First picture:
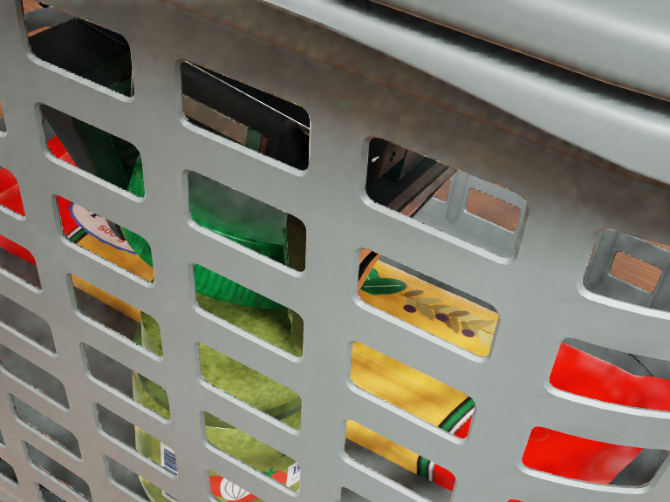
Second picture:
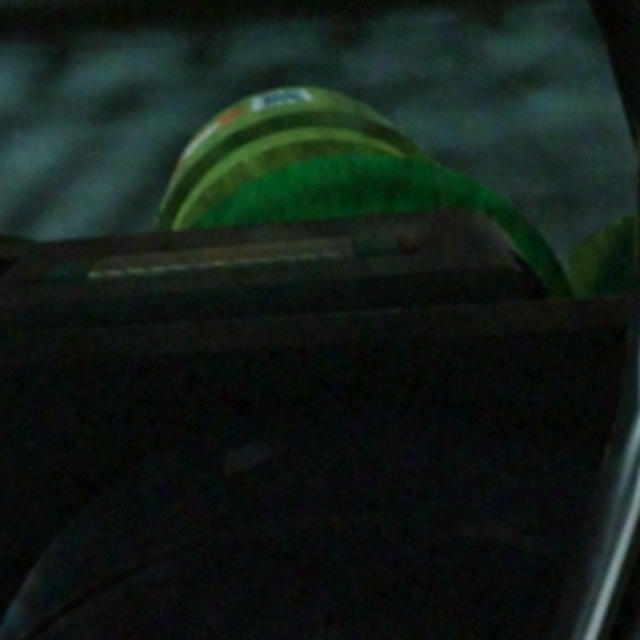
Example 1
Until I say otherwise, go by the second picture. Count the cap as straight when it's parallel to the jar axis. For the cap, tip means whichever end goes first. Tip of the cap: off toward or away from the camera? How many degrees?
Toward, 15°

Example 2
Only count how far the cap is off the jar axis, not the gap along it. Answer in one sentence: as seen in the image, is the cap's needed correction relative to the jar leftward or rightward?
Its needed correction is leftward.

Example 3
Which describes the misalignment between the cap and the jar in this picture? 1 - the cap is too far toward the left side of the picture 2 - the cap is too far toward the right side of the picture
2

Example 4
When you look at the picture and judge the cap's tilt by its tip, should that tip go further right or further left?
The tip should go further left.
